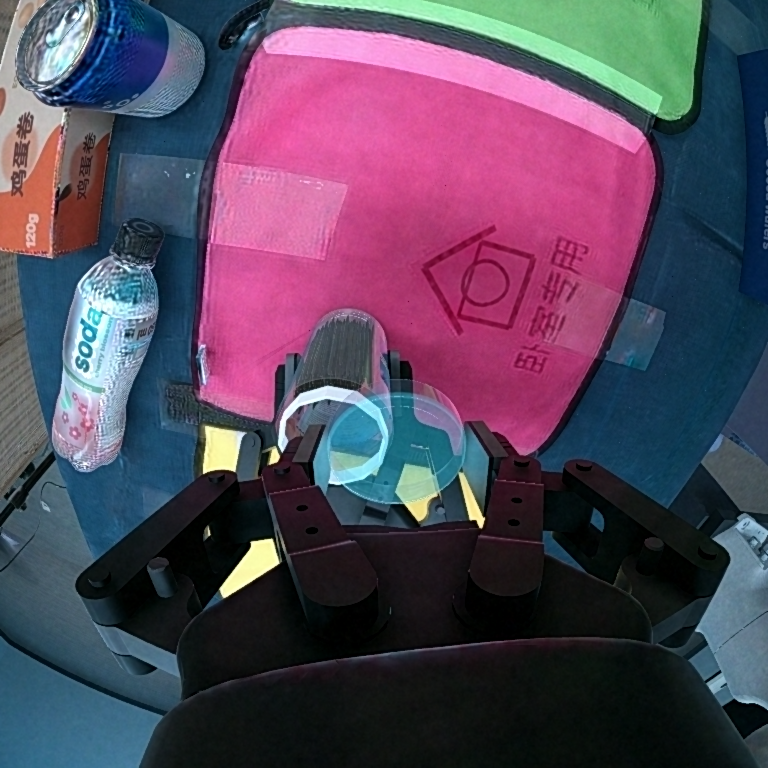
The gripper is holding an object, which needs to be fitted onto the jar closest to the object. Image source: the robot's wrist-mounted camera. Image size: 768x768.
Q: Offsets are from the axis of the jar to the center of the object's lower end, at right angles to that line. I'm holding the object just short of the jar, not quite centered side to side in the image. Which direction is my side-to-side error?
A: Rightward.
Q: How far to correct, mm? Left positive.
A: 26.6 mm
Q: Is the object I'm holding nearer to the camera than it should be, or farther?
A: It's nearer than it should be.
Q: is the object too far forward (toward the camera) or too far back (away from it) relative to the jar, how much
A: too far forward, 9.6 mm
